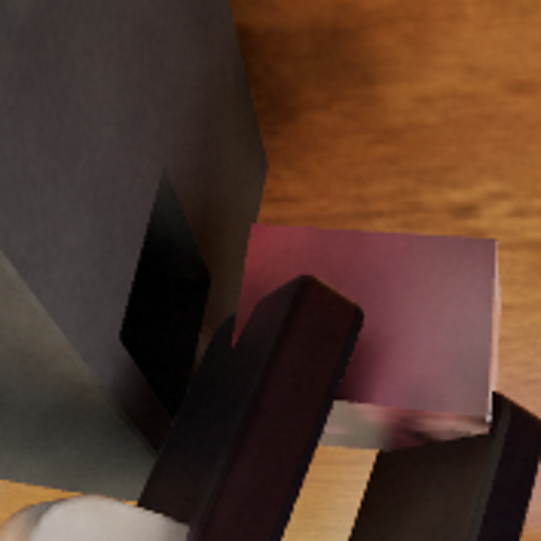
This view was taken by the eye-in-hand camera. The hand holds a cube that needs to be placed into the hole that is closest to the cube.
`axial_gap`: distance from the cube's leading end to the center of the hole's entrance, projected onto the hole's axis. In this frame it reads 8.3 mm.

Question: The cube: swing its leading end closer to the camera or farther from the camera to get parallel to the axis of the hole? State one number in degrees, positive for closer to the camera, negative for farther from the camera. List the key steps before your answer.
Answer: If it were straight, the cube would be seen about 78° from end-on
It's seen about 77° from end-on
Its back end leans 78 - 77 = 1° closer to the camera, so its leading end points farther from the camera
So: 1
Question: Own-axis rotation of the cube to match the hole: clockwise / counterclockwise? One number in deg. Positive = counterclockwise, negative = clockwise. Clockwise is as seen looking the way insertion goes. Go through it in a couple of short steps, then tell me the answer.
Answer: Across its leading end, its midline runs from [249, 416] to [271, 267]
Matched to the hole, that would run from [247, 414] to [272, 271]
So it's rolled about 6° counterclockwise
So: -6
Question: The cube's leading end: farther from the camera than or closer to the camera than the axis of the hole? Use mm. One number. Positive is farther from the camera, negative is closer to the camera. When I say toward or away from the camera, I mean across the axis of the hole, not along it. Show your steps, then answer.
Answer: Leading end at [260, 340], hole at [171, 305]
Gap along the axis ≈ 8.3 mm
Pushed straight in, it lands at [189, 334]
Its miss has a component of 20.6 px farther from the camera
Scale that way ≈ 2.64 px/mm
Offset = 20.6 / 2.64 = 7.8 mm
So: 7.8
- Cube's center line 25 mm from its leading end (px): [483, 354]
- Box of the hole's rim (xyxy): [118, 164, 211, 429]
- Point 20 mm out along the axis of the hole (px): [357, 319]
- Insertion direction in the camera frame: [-0.99, -0.05, 0.14]
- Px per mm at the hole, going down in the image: 9.3
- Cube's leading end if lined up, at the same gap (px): [247, 311]
